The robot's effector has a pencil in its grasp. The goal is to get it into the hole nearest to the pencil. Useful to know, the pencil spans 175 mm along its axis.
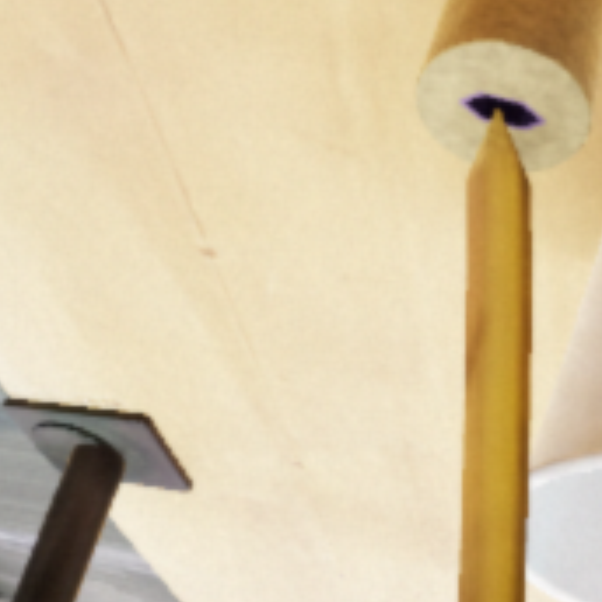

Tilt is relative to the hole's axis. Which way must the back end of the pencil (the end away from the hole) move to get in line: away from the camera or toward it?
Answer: Toward it
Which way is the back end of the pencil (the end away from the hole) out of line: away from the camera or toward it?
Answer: Away from the camera
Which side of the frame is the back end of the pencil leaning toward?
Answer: Right
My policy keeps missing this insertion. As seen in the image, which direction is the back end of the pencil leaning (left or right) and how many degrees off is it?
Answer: Right, 13 degrees
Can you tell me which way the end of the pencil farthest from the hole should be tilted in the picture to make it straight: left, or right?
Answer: Left
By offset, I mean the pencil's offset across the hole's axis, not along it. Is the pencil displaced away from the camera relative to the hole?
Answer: No
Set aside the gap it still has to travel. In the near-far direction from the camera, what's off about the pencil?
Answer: It's too near the camera.
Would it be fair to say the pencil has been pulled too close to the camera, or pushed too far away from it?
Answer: pulled
